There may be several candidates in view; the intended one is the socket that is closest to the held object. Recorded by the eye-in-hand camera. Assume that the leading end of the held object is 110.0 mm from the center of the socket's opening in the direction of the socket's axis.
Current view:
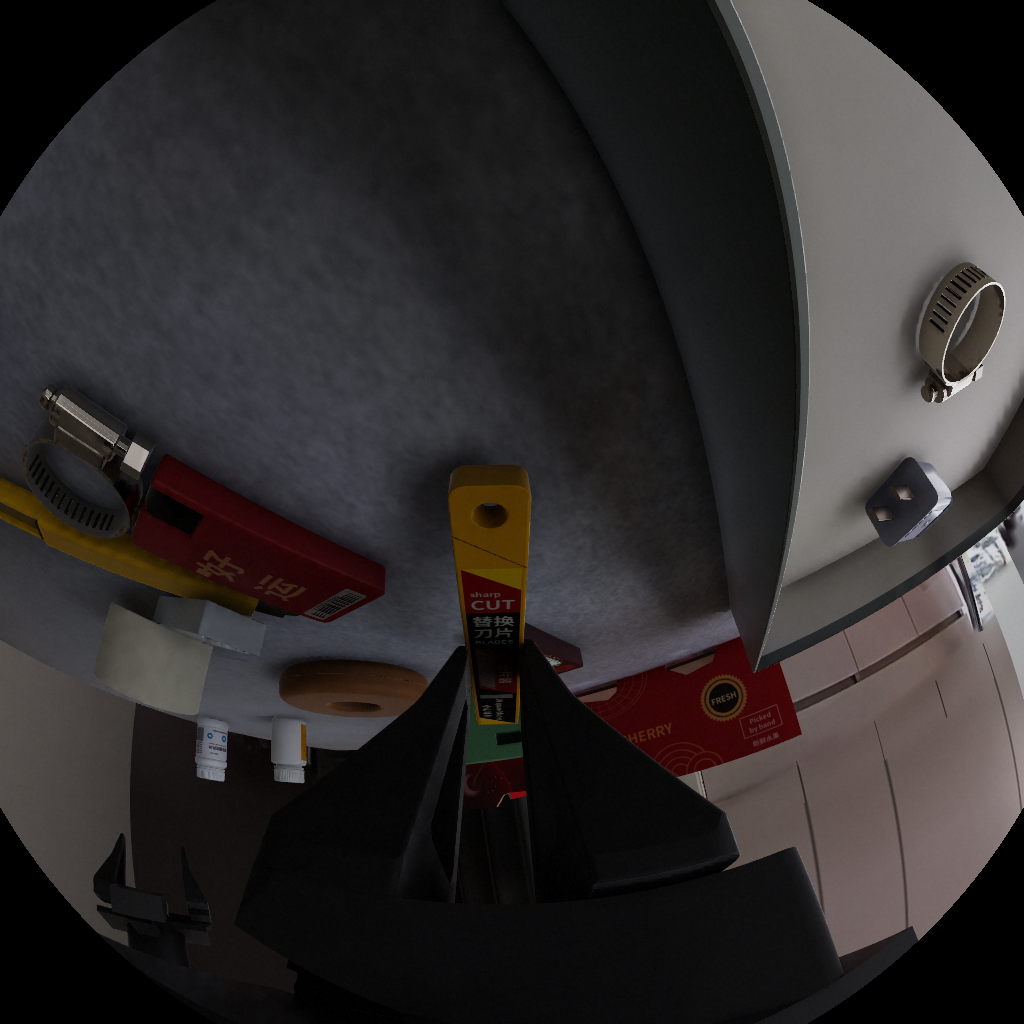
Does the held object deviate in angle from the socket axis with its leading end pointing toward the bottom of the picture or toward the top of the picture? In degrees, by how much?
Down, 15°
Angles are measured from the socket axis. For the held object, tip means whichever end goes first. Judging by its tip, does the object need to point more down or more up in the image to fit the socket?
up
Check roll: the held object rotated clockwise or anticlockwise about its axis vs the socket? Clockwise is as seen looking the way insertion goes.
Clockwise
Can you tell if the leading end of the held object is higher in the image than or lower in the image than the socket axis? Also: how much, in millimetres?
Lower, 0.7 mm
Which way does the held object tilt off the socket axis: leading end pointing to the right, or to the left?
Left
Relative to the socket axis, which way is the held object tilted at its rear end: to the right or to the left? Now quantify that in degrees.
Right, 2°
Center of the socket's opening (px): (508, 737)
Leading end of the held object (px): (497, 716)
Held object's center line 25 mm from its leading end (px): (496, 686)
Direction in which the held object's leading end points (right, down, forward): [-0.01, 0.79, 0.62]
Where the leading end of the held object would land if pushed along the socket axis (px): (508, 738)
